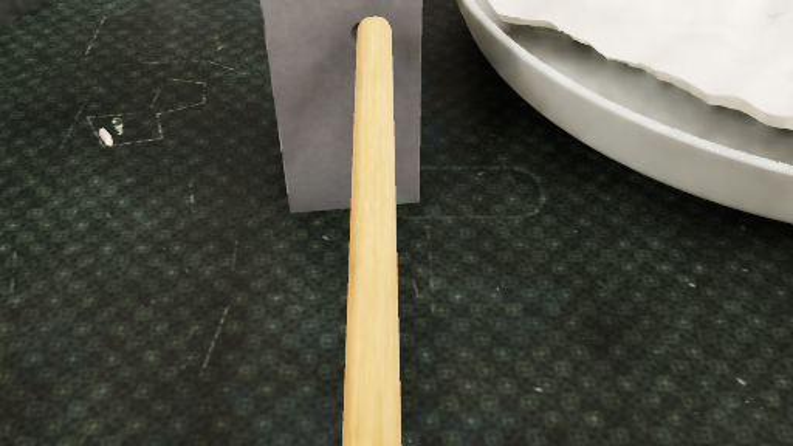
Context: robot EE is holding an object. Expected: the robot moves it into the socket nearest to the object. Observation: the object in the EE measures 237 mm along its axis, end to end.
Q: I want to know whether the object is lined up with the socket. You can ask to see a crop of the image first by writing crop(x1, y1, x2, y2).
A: crop(260, 0, 440, 180)
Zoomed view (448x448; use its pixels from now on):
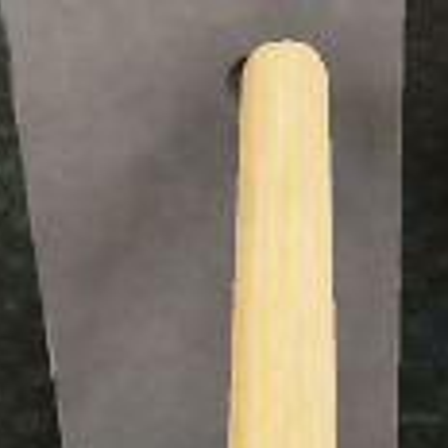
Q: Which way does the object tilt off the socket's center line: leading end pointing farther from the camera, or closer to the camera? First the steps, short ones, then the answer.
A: Leading end at (285, 68)
20 mm back along its center line: (283, 284)
If it were straight, that would be at (317, 256)
The difference has a component of 24.5 px farther from the camera
At about 14.22 px/mm, that's 24.5 / 14.22 = 1.7 mm
Its back end leans asin(1.7 / 20) = 5° that way, so its leading end points closer to the camera
So: Closer
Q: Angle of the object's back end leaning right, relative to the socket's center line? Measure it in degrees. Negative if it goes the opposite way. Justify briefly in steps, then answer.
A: Leading end at (285, 68)
20 mm back along its center line: (283, 284)
If it were straight, that would be at (317, 256)
The difference has a component of 38.3 px left
At about 17.62 px/mm, that's 38.3 / 17.62 = 2.2 mm
Its back end leans asin(2.2 / 20) = 6° that way, so its leading end points right
So: -6
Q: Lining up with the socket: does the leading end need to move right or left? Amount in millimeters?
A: 1.1 mm left
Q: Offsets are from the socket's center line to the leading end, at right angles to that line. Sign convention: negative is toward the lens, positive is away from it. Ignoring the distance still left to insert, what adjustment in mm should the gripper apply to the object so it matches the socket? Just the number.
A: 4.3
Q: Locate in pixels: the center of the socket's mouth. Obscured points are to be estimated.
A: (271, 91)
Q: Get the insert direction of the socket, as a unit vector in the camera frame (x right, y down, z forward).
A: [-0.11, -0.70, 0.71]
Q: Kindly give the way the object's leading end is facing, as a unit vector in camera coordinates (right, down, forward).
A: [-0.01, -0.77, 0.64]
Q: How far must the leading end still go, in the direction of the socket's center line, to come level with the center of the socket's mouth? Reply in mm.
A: 4.6 mm
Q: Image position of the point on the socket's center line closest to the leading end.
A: (277, 128)
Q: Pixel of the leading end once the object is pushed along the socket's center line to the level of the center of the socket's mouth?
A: (278, 31)
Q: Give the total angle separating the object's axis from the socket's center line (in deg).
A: 8
